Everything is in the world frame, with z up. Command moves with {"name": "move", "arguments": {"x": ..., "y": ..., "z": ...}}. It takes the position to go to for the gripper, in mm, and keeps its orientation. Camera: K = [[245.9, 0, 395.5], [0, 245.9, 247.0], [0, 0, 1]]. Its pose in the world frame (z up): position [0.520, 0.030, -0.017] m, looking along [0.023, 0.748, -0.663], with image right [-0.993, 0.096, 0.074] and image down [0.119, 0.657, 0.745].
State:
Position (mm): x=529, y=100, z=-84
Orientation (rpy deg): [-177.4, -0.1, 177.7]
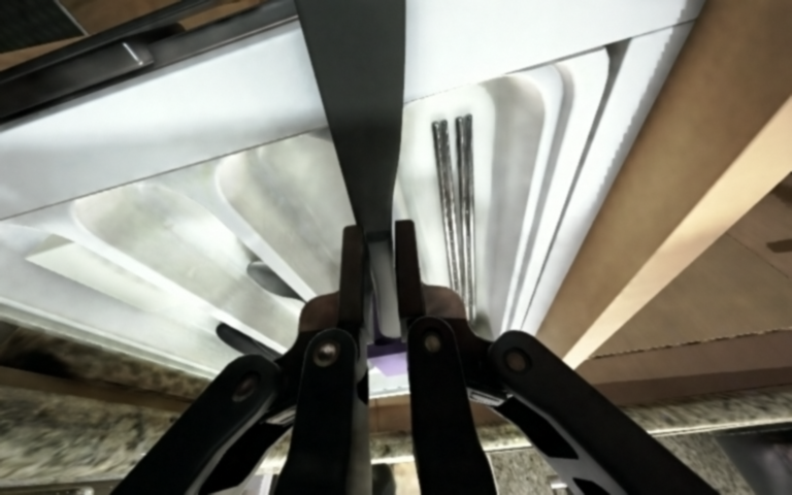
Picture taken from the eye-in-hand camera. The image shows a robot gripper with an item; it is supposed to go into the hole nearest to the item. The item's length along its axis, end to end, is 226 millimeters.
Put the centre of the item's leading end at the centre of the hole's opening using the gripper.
{"name": "move", "arguments": {"x": 537, "y": 111, "z": -85}}
